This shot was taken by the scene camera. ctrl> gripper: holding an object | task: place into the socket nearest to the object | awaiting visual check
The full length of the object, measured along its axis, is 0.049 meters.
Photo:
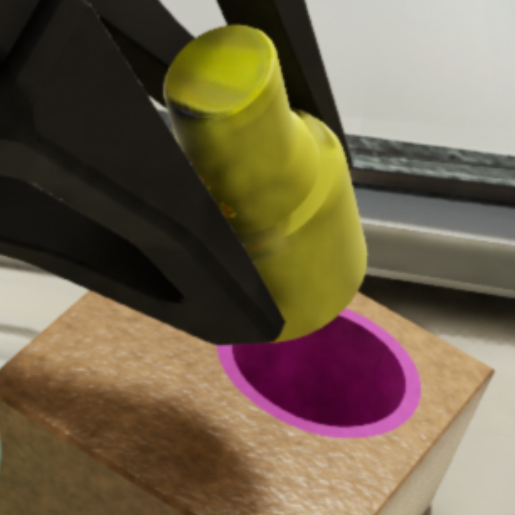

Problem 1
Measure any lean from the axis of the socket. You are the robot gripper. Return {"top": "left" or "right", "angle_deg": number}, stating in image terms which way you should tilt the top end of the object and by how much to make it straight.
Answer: {"top": "right", "angle_deg": 19}
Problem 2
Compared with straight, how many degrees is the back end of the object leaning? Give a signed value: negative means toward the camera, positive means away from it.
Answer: -23°
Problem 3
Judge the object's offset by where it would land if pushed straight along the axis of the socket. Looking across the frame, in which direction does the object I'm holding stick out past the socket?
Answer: To the left.
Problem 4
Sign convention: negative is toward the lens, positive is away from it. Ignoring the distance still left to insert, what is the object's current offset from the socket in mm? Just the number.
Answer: -14.3
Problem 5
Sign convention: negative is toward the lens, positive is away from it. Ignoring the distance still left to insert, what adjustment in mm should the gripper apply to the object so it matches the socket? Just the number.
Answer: 14.3
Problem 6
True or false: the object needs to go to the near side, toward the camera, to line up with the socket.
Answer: False
